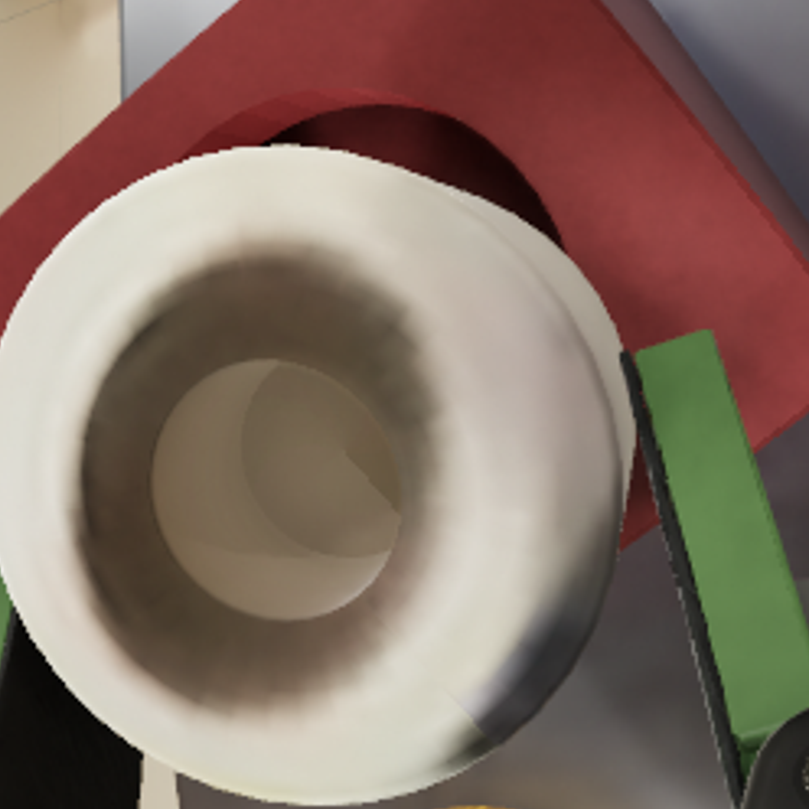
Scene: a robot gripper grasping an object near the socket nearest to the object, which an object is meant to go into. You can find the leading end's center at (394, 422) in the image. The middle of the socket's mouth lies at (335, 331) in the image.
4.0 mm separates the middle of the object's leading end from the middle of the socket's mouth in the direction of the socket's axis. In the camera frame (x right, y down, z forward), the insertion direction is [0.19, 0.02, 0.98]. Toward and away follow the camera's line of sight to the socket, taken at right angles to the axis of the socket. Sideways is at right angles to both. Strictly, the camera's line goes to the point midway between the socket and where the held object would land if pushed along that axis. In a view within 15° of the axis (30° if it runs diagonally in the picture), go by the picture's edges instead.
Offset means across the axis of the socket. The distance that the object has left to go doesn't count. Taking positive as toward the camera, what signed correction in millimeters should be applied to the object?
-3 mm
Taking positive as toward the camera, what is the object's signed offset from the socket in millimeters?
+3 mm
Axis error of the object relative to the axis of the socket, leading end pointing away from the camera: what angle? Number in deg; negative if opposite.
1
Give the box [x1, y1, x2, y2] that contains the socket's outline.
[116, 88, 579, 568]
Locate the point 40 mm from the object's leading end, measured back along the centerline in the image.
(294, 479)
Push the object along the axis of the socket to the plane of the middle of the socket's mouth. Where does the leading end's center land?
(402, 417)
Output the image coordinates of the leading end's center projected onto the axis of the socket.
(325, 334)
